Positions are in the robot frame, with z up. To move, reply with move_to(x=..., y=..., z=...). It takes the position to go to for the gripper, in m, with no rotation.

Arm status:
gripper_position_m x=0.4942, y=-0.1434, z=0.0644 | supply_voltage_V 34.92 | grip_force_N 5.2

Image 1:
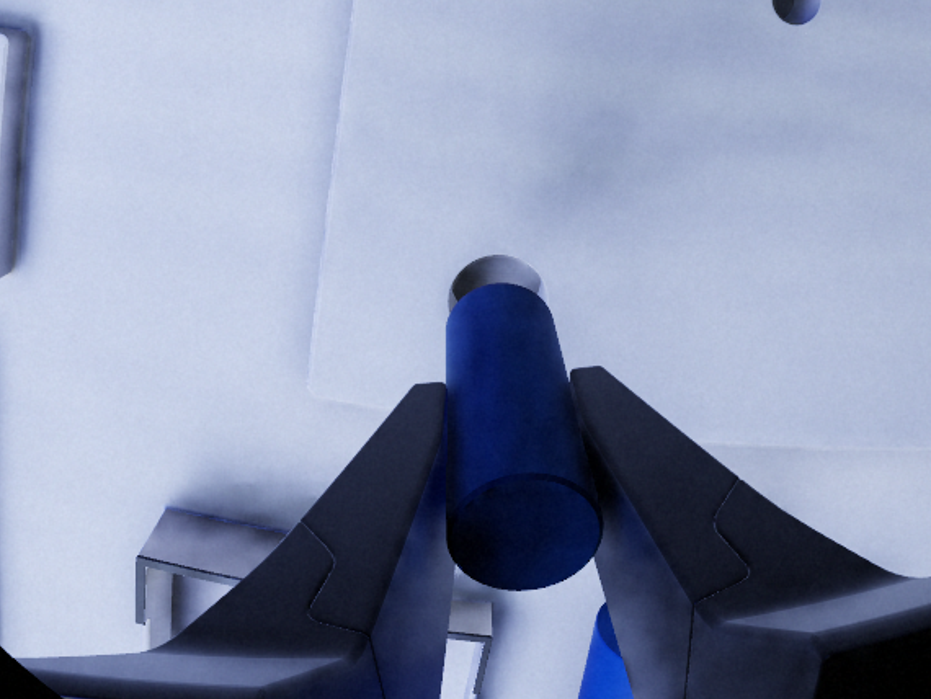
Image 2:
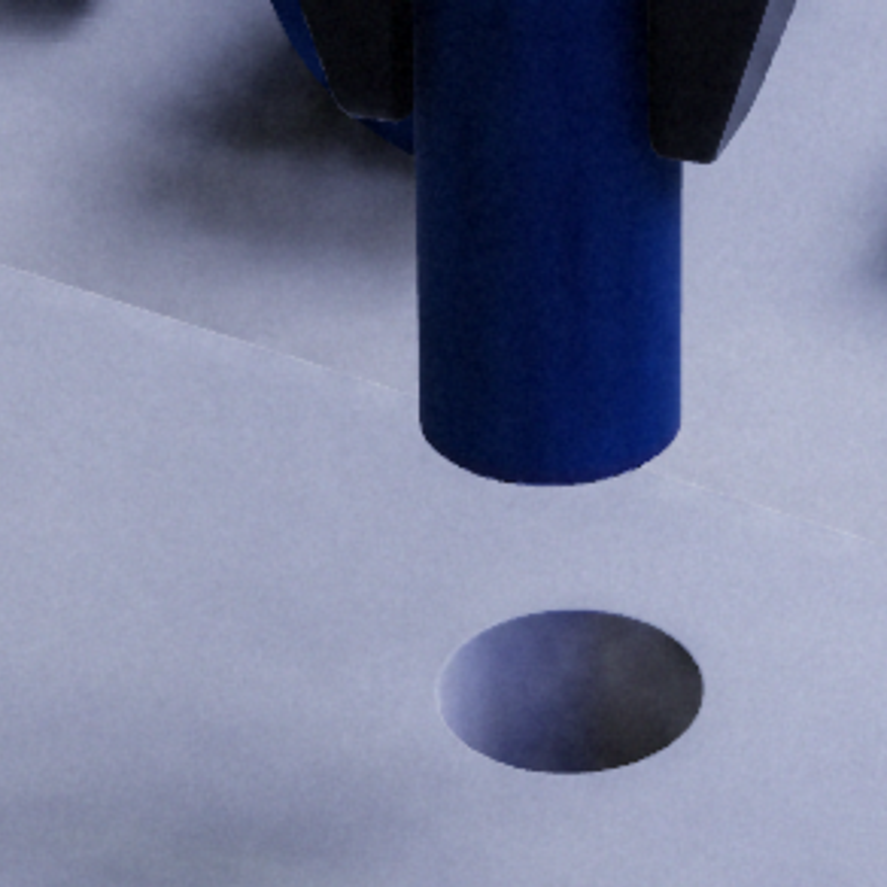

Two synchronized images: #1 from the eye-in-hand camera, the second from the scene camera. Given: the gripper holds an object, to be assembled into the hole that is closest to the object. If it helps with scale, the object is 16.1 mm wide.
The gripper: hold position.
move_to(x=0.4942, y=-0.1434, z=0.0644)

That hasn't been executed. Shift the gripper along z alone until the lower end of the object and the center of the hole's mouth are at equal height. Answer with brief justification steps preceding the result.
Now at x=0.4942, y=-0.1434, z=0.0644
Move by x=0.0000, y=0.0000, z=-0.0230
x: 0.4942 + 0.0000 = 0.4942
y: -0.1434 + 0.0000 = -0.1434
z: 0.0644 - 0.0230 = 0.0414
Final answer: move_to(x=0.4942, y=-0.1434, z=0.0414)

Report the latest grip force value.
5.2 N
